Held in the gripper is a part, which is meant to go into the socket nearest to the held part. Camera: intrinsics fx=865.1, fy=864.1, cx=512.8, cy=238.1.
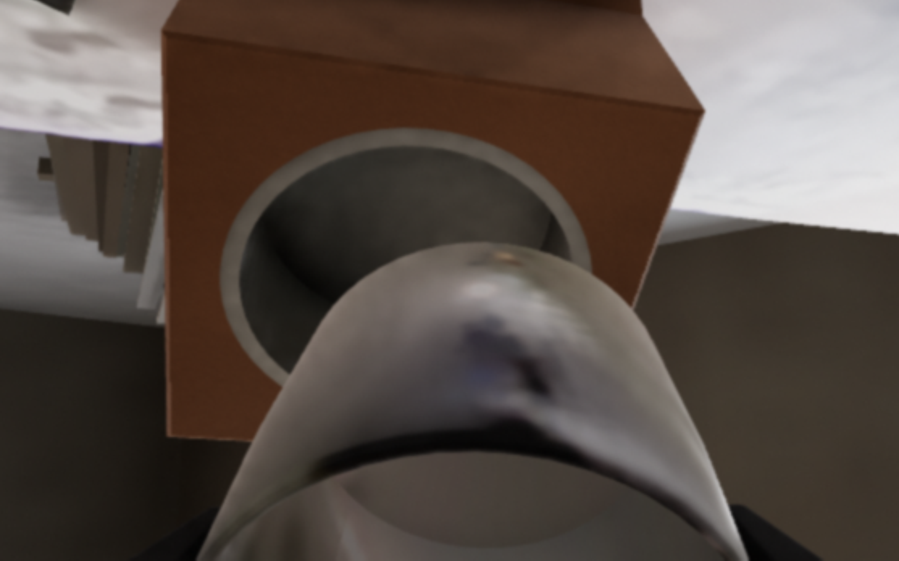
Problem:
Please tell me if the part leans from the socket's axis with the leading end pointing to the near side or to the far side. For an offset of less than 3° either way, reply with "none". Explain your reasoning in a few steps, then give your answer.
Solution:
If it were straight, the part would be seen about 46° from end-on
It's seen about 35° from end-on
Its tail end leans 46 - 35 = 11° to the near side, so its leading end points to the far side
Answer: Far side
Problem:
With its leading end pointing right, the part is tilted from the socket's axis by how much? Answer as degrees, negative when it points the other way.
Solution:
5
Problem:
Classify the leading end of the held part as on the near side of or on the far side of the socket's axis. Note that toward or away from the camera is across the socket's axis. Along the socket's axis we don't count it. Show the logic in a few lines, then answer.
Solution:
Leading end at [485, 403], socket at [413, 293]
Gap along the axis ≈ 39.9 mm
Pushed straight in, it lands at [467, 258]
Its miss has a component of 30.9 px to the near side
Scale that way ≈ 3.98 px/mm
Offset = 30.9 / 3.98 = 7.8 mm
Answer: Near side
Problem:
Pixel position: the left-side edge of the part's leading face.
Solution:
[303, 409]
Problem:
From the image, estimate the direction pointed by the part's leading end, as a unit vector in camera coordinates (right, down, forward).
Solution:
[-0.02, -0.41, 0.91]
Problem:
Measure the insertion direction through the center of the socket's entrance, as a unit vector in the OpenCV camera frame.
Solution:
[-0.11, -0.57, 0.82]
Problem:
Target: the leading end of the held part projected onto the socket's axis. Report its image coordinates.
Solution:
[417, 442]
